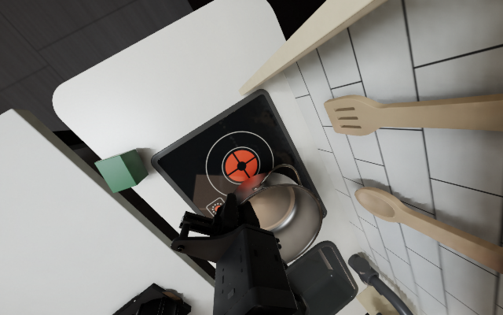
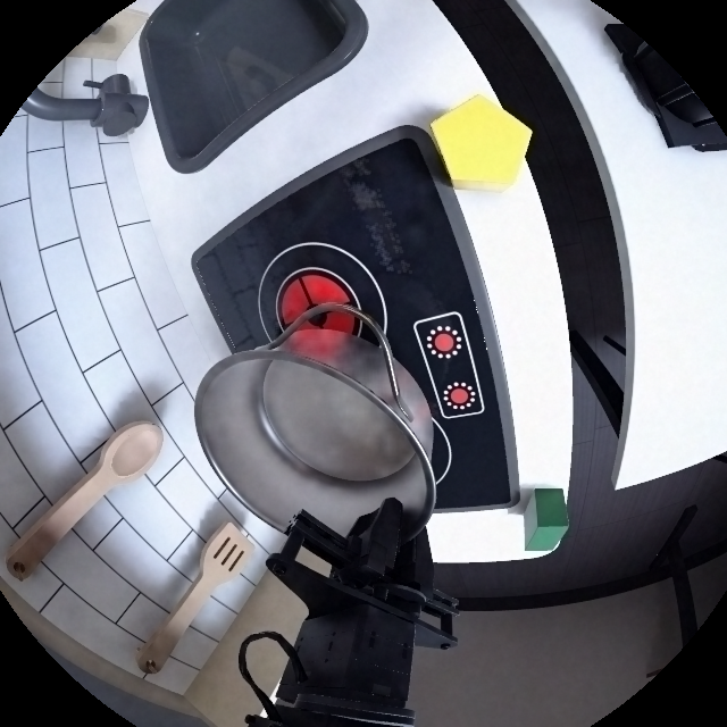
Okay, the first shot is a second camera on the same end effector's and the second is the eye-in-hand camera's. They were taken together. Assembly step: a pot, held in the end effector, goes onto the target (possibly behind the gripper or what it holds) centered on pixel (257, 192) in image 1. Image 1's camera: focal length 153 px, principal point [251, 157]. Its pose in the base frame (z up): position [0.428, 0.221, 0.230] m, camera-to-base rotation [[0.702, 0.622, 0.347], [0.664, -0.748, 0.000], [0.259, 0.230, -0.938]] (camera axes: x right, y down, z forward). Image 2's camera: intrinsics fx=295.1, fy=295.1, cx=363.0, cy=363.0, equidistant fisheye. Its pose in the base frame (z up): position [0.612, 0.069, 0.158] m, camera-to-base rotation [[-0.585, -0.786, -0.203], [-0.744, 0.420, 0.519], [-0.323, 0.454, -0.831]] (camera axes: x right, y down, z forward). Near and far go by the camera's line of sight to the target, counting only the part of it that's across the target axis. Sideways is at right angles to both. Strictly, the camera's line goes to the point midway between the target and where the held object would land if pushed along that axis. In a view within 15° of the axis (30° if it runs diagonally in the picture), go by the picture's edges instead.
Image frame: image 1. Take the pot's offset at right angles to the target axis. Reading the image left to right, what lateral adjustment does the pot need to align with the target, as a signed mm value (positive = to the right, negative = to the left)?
+1.8 mm

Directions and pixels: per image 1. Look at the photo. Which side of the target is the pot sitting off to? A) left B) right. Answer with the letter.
A

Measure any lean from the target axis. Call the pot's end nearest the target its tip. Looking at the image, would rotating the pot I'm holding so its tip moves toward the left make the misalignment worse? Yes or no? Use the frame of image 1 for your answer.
No

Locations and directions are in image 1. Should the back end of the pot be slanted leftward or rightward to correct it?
It should be slanted rightward.

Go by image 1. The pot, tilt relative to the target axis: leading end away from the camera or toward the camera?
toward

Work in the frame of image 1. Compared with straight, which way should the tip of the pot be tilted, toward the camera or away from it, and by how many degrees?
Away from the camera, 3°

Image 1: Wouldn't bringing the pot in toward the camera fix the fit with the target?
Yes

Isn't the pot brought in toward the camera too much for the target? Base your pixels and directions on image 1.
No

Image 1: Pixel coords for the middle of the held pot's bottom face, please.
[263, 204]

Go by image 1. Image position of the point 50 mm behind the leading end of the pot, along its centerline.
[276, 229]

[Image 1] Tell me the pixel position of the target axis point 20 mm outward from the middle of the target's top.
[261, 198]

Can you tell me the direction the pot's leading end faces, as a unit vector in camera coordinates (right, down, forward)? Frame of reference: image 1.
[-0.23, -0.31, 0.92]

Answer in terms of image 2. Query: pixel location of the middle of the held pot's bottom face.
[337, 417]

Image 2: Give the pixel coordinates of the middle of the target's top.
[355, 389]

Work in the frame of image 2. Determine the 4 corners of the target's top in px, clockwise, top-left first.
[194, 262], [413, 134], [511, 503], [330, 506]

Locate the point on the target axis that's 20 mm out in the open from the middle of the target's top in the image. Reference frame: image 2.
[344, 406]

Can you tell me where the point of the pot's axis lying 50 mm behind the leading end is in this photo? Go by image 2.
[298, 476]

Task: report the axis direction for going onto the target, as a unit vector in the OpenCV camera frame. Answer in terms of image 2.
[0.32, -0.45, 0.83]

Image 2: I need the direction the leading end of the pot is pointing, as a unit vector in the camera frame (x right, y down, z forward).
[0.28, -0.40, 0.87]

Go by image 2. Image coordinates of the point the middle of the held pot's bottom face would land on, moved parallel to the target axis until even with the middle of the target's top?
[357, 386]

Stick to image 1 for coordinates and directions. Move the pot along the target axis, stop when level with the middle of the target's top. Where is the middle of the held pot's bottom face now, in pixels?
[257, 194]
